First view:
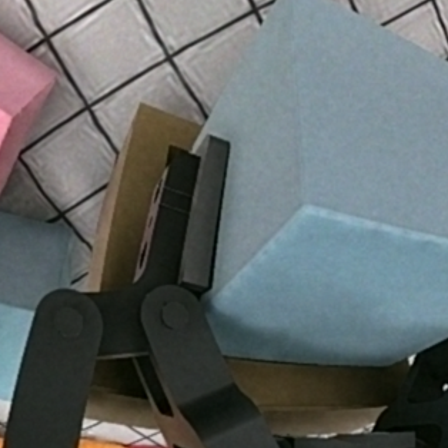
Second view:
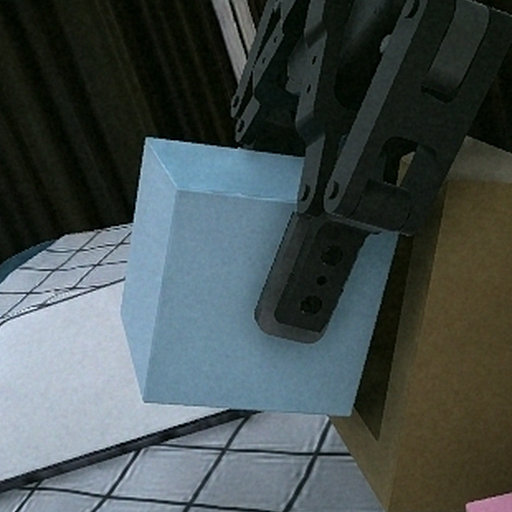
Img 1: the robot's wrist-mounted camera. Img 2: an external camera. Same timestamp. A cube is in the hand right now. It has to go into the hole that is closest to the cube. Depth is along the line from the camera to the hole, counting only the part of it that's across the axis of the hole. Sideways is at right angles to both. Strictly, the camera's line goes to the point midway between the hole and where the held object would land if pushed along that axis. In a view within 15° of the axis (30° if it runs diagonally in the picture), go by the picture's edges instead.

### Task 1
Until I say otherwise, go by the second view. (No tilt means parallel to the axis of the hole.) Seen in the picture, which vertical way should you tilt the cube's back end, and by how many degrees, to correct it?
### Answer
Down, 4°
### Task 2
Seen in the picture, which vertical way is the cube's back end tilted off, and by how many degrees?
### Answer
Up, 4°
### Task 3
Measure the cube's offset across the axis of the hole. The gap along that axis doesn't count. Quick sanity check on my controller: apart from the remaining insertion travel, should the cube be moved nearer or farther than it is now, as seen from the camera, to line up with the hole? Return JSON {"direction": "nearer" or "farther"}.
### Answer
{"direction": "nearer"}
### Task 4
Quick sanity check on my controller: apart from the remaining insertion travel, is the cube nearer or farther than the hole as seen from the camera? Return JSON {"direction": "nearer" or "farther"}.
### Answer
{"direction": "farther"}
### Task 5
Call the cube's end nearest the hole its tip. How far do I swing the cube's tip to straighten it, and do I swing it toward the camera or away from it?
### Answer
4°, toward the camera
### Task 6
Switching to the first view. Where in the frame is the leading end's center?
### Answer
(283, 259)
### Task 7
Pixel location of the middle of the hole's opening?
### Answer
(267, 256)
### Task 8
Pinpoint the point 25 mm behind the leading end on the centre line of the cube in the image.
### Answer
(323, 220)
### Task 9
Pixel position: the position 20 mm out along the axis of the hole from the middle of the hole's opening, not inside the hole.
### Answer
(297, 223)
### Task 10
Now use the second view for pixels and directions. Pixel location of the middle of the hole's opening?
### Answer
(357, 293)
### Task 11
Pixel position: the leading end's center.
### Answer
(341, 280)
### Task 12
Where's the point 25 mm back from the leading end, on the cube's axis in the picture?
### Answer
(273, 274)
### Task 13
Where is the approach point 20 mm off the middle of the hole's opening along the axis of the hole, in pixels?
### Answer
(302, 292)
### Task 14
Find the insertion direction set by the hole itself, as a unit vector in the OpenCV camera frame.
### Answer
[0.99, 0.02, 0.12]
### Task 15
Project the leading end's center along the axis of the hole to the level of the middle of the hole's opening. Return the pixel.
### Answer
(356, 280)
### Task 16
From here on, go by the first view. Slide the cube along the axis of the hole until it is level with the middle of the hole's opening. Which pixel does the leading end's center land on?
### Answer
(275, 267)
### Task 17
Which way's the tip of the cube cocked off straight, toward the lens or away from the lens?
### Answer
Away
